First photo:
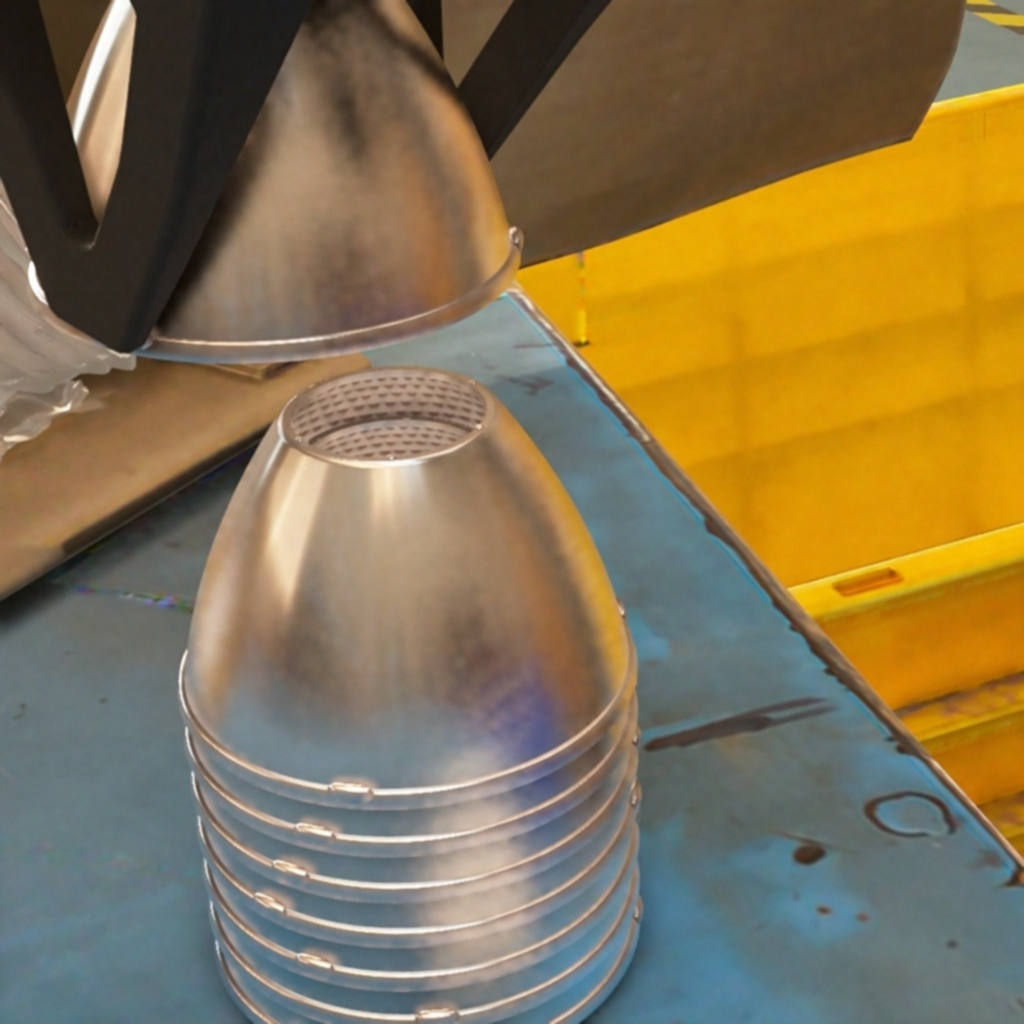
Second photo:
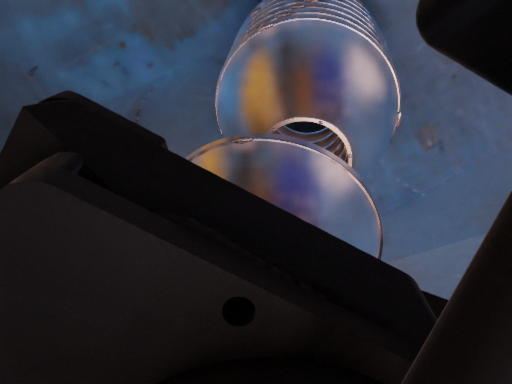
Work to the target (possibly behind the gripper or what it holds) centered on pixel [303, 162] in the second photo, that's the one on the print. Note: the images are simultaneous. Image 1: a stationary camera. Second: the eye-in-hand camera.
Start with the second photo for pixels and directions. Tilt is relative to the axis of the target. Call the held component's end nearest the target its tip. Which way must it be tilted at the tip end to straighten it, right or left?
left
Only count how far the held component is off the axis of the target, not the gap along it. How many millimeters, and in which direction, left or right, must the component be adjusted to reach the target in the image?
9 mm, right
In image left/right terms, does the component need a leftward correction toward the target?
No
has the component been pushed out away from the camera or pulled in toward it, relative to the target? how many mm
pushed out away from the camera, 18 mm
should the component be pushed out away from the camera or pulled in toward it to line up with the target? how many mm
pulled in toward the camera, 18 mm
